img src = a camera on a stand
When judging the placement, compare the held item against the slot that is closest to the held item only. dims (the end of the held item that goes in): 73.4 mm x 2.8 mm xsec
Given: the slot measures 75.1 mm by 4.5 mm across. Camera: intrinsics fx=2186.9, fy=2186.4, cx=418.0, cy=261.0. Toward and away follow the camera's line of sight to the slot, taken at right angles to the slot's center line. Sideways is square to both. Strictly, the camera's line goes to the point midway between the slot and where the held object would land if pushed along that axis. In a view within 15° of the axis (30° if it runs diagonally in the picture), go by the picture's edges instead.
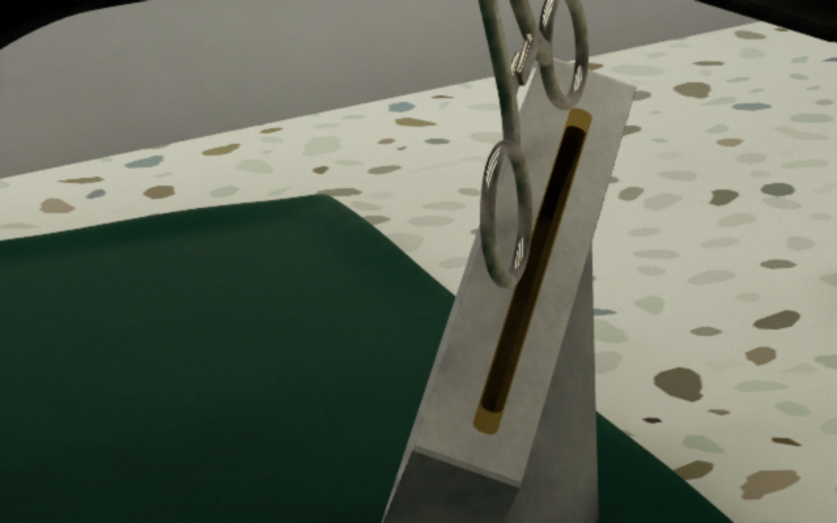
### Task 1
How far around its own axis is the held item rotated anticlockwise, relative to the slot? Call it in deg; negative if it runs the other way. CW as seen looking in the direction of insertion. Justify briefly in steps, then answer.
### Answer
Across its leading end, its midline runs from [543, 178] to [556, 178]
Matched to the slot, that would run from [543, 178] to [556, 178]
So it's rolled about 0°
Answer: 0
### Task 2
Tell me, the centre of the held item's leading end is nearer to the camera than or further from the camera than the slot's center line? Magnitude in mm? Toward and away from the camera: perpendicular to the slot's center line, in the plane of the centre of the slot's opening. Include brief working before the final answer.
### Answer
Leading end at [550, 178], slot at [535, 262]
Gap along the axis ≈ 20.0 mm
Pushed straight in, it lands at [527, 232]
Its miss has a component of 24.6 px further from the camera
Scale that way ≈ 3.91 px/mm
Offset = 24.6 / 3.91 = 6.3 mm
Answer: 6.3 mm further
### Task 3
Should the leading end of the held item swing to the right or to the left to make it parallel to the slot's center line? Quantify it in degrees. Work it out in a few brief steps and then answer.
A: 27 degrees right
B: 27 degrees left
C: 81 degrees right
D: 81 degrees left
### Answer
Leading end at [550, 178]
30 mm back along its center line: [520, 67]
If it were straight, that would be at [588, 90]
The difference has a component of 71.9 px to the left
At about 5.24 px/mm, that's 71.9 / 5.24 = 13.7 mm
Its tail end leans asin(13.7 / 30) = 27° that way, so its leading end points to the right
Answer: B
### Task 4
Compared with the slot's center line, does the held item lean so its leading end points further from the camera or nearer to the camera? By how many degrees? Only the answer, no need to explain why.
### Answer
3 degrees nearer
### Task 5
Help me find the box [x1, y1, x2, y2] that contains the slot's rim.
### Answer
[479, 123, 587, 415]
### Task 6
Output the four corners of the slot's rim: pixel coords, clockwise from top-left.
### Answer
[567, 123], [587, 130], [500, 415], [479, 407]
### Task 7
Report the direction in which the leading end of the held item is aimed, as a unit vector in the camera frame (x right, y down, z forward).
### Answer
[0.23, 0.69, 0.69]
